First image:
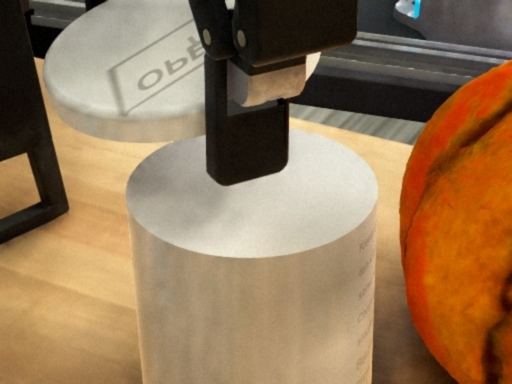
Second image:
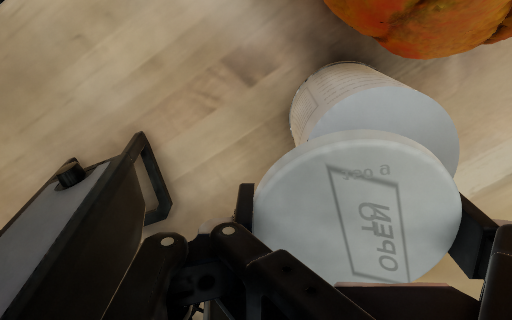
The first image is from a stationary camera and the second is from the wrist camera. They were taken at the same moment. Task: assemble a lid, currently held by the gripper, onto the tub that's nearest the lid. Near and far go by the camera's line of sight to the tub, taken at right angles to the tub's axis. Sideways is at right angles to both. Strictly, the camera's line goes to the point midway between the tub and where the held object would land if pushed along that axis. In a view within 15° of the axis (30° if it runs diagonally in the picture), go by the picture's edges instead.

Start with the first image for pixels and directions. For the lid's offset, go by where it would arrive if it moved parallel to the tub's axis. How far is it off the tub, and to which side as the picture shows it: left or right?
18.0 mm to the left
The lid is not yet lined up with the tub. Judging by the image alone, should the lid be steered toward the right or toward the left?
Toward the right
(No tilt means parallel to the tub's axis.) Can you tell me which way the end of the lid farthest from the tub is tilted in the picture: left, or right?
Left
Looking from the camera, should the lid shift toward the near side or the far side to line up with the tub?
Near side
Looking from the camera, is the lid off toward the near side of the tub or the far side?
Far side
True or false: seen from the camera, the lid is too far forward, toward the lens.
False
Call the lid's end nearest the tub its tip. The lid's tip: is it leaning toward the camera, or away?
away
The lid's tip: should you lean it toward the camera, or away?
toward
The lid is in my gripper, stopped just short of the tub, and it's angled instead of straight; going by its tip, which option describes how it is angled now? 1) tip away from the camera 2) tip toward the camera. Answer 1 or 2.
1
